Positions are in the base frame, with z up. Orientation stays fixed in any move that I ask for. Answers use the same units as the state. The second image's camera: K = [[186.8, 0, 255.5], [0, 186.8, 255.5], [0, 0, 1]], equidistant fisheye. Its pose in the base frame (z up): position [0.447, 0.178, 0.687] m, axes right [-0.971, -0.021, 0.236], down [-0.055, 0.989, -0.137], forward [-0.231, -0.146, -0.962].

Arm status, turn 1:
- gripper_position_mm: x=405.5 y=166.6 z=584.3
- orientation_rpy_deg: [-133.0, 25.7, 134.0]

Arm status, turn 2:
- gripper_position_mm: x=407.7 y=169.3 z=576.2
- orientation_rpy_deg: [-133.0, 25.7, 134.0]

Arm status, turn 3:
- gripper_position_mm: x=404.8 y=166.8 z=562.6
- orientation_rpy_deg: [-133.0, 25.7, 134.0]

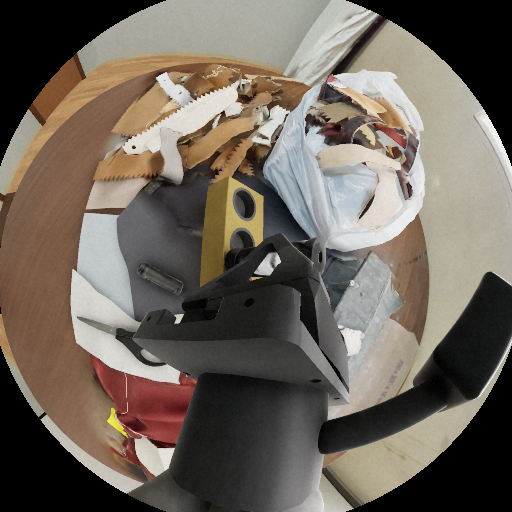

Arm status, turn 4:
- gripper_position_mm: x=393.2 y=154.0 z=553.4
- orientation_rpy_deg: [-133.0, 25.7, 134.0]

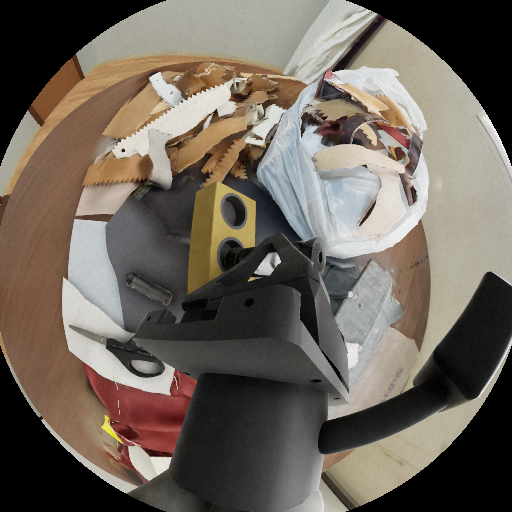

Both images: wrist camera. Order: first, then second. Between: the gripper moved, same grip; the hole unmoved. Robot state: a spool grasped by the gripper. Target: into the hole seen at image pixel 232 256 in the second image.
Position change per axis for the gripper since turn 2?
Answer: x=-14.5 y=-15.3 z=-22.8
